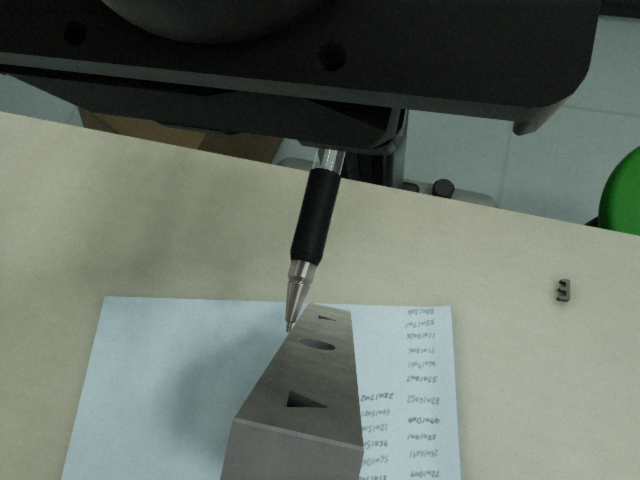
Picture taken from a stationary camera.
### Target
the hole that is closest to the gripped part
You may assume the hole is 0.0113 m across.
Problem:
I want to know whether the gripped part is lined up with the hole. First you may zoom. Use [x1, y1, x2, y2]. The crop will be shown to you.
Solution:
[240, 250, 380, 390]
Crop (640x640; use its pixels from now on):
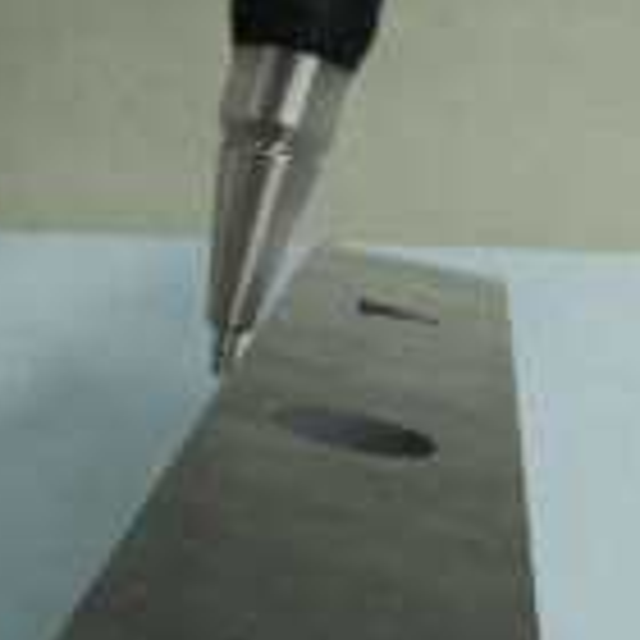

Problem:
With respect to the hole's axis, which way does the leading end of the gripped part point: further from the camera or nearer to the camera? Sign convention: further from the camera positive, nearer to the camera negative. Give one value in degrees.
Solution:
-13.1

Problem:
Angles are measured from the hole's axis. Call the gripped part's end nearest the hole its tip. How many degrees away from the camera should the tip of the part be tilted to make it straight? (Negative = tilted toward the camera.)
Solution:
13.1°

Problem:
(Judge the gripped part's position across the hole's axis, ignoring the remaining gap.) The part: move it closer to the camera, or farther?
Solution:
Closer

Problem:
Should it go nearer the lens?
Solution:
Yes

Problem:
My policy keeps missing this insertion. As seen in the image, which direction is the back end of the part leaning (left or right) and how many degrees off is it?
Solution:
Right, 1.5 degrees
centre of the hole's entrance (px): [353, 431]
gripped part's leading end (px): [216, 375]
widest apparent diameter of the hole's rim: 171 px
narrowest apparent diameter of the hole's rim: 37 px
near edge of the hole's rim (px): [352, 450]
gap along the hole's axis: 0.1 cm
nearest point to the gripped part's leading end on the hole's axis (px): [357, 411]
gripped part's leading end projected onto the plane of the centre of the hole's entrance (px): [212, 395]
